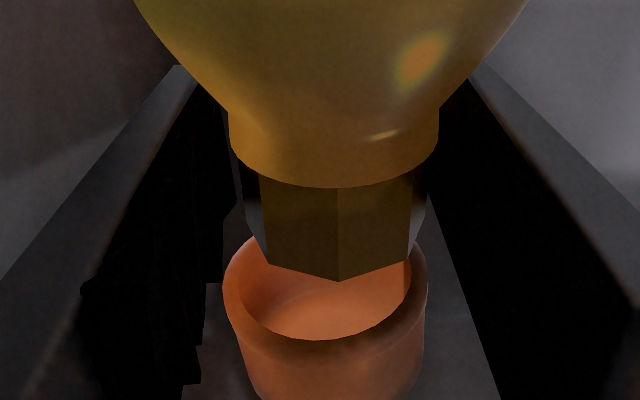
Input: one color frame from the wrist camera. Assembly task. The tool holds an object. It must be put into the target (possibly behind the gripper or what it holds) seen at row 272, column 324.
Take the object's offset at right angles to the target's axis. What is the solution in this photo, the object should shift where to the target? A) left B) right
A
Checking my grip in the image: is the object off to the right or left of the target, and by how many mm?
Right, 3 mm
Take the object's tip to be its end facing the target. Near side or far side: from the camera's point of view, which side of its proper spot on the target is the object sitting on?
Far side
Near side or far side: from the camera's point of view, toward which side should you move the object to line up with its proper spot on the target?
Near side
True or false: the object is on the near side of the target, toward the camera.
False
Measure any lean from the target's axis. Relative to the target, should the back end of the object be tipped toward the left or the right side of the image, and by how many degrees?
Toward the left side, 4 degrees
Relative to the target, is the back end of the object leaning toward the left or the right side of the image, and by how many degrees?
Toward the right side, 4 degrees
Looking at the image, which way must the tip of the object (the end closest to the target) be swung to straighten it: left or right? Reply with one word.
right
